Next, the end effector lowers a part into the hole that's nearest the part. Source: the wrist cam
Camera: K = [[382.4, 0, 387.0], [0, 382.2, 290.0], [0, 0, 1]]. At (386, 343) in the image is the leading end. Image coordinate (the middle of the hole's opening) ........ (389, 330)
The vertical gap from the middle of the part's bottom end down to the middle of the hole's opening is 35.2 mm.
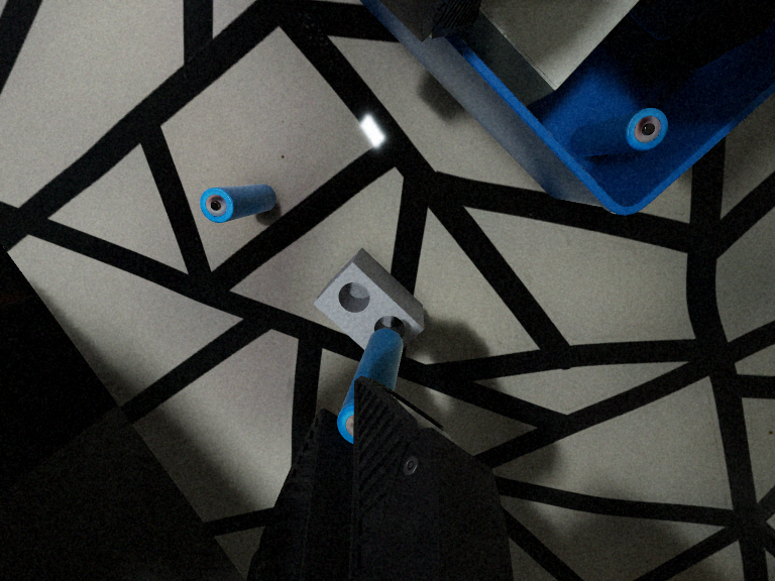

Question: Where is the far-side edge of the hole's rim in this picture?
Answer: (387, 344)
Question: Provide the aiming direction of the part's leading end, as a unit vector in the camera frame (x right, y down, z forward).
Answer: [0.13, -0.33, 0.94]
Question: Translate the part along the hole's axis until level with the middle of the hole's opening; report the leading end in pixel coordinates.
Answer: (389, 319)
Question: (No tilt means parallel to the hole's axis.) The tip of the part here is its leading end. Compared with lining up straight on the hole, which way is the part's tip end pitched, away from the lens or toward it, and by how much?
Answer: Toward the lens, 3°
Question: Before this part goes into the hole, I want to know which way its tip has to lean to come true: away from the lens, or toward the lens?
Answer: Away from the lens
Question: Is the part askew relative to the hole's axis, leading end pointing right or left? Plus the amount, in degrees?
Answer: 4° right
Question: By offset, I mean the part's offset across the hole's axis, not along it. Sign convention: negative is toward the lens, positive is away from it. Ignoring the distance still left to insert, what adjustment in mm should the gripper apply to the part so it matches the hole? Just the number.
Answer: 7.2
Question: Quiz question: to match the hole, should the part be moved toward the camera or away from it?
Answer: Away from it
